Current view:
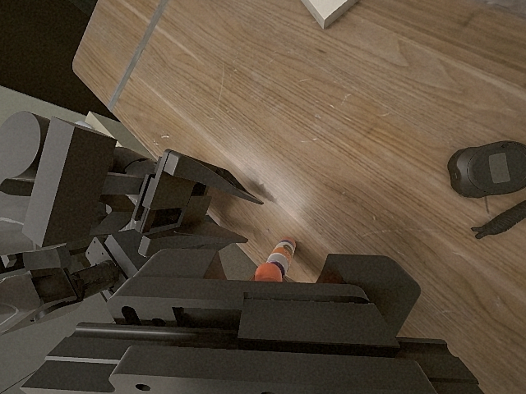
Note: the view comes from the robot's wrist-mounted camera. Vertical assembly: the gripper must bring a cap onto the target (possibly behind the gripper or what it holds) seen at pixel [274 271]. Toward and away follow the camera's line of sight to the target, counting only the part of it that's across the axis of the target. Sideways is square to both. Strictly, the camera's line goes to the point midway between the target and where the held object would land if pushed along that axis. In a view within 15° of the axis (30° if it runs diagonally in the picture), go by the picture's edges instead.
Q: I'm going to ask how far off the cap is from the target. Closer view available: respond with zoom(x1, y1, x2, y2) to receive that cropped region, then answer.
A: zoom(220, 230, 320, 330)
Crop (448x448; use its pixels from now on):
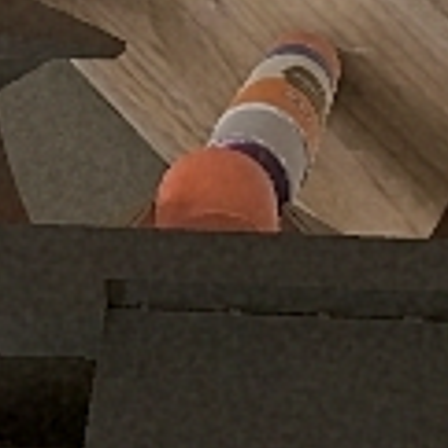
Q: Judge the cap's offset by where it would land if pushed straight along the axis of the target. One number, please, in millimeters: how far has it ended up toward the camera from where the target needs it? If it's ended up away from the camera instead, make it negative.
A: -2.0 mm
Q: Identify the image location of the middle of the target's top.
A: (242, 186)
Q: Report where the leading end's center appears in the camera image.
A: (216, 203)
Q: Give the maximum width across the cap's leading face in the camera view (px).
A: 119
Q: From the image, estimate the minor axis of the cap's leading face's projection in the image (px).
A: 112
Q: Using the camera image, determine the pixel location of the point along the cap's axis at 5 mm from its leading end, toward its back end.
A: (216, 216)
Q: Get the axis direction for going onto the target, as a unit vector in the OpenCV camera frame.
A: [0.30, -0.01, 0.95]
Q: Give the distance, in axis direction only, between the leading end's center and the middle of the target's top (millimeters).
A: 9.0
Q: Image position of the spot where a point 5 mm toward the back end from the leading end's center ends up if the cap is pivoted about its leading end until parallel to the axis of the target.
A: (210, 214)
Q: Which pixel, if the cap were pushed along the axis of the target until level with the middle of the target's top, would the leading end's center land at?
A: (226, 185)
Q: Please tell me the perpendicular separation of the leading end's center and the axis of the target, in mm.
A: 4.0
